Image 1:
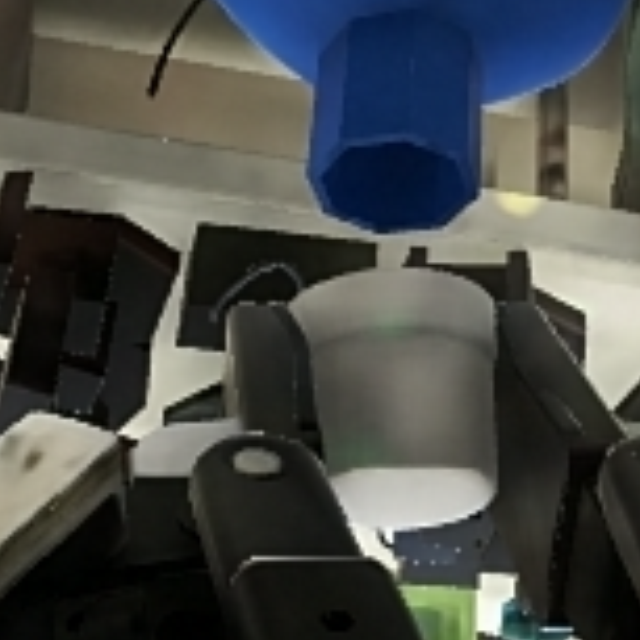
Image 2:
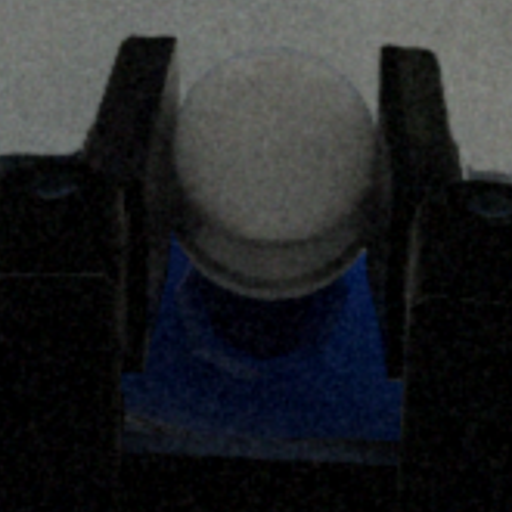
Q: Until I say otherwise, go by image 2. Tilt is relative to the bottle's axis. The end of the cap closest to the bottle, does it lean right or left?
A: It leans right.
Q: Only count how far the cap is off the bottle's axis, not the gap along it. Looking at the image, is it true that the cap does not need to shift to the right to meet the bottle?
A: No
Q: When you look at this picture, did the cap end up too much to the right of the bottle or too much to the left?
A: left
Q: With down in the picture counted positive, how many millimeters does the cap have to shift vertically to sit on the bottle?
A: 10.2 mm
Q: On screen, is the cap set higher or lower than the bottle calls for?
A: higher
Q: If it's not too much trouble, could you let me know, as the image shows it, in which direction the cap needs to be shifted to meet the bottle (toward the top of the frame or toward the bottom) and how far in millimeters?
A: Toward the bottom of the frame, 10.2 mm
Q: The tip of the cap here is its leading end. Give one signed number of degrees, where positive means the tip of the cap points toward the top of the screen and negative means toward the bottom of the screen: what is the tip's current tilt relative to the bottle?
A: -3
